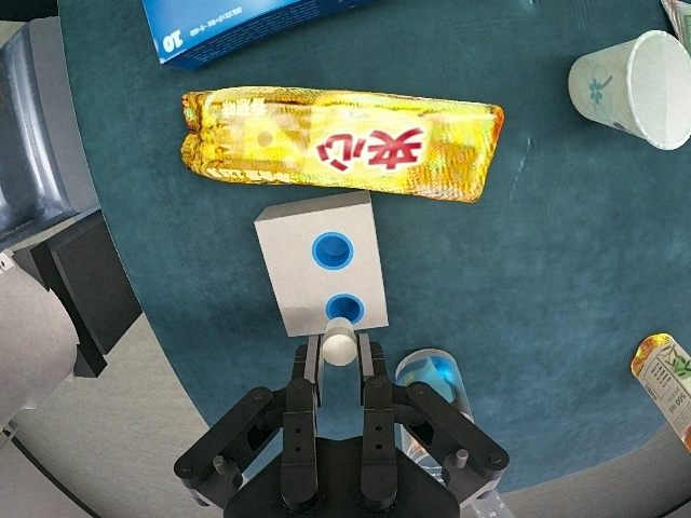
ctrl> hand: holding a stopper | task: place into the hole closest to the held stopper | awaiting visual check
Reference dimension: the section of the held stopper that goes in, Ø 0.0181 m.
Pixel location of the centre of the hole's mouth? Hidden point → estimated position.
(344, 310)

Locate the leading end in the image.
(339, 328)

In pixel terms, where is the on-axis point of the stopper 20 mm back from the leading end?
(339, 342)

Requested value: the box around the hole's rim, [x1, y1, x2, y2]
[329, 297, 360, 322]

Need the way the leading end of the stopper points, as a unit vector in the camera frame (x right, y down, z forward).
[-0.01, -0.25, 0.97]

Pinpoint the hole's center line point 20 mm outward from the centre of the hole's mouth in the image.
(343, 326)

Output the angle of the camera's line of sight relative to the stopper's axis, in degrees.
26

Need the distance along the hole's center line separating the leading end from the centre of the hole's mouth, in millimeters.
31.0

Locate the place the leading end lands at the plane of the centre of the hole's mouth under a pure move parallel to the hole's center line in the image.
(342, 302)

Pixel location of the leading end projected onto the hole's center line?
(342, 336)

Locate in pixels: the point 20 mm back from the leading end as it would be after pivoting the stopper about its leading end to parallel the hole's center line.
(337, 348)

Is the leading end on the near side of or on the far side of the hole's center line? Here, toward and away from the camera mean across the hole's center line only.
near side

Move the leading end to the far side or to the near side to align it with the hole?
far side

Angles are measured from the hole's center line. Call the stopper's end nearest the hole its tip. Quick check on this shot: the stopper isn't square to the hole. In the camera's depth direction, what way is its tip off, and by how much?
Away from the camera, 11°

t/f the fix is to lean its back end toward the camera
false

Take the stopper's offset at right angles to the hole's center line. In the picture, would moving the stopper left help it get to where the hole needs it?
No

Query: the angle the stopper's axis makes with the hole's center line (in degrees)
11
